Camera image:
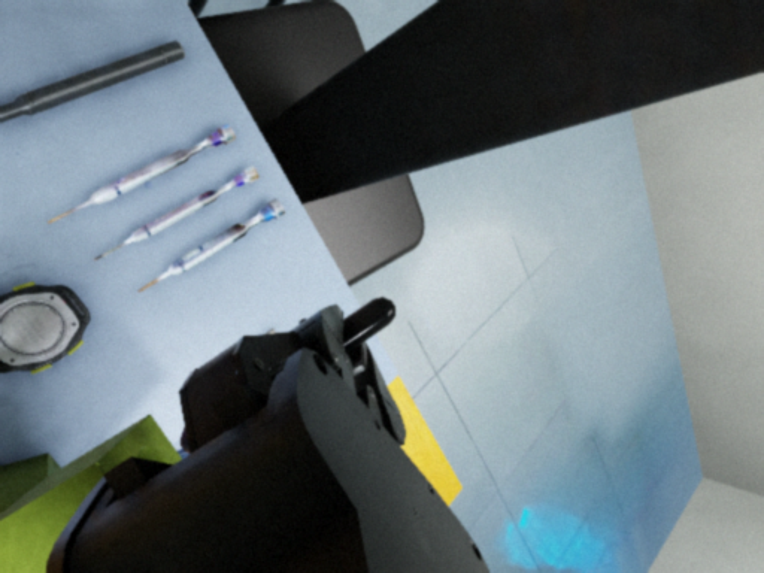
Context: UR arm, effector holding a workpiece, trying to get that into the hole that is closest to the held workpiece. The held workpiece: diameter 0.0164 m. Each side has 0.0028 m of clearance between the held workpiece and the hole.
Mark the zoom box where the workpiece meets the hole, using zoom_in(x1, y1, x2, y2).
zoom_in(90, 370, 240, 520)
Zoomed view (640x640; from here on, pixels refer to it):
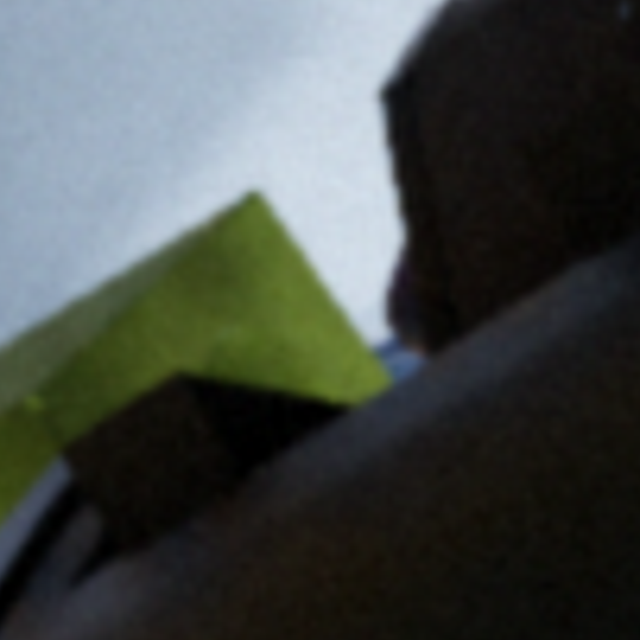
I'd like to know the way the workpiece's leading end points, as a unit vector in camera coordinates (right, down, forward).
[-0.82, 0.57, 0.03]
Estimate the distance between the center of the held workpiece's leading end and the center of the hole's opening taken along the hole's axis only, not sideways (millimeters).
18.0
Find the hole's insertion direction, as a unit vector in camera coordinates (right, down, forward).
[-0.85, 0.52, -0.04]
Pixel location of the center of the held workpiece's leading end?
[412, 321]
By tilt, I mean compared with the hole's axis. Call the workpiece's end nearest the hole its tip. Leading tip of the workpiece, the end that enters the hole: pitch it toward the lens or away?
Toward the lens
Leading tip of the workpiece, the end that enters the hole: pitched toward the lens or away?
Away
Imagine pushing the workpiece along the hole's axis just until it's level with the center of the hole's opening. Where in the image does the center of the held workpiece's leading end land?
[254, 419]
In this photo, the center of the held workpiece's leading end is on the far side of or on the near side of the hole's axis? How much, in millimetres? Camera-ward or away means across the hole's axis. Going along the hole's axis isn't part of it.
3.1 mm to the near side
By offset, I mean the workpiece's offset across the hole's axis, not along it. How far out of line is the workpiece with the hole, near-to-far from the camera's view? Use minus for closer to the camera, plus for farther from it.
-3.1 mm
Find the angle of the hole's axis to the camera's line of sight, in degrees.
60
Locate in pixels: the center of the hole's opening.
[280, 427]
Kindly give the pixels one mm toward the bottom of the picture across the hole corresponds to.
10.0
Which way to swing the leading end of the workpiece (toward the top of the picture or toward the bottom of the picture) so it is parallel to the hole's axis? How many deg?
3° up
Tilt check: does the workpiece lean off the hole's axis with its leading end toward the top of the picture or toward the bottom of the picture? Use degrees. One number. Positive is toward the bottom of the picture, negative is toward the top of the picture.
3
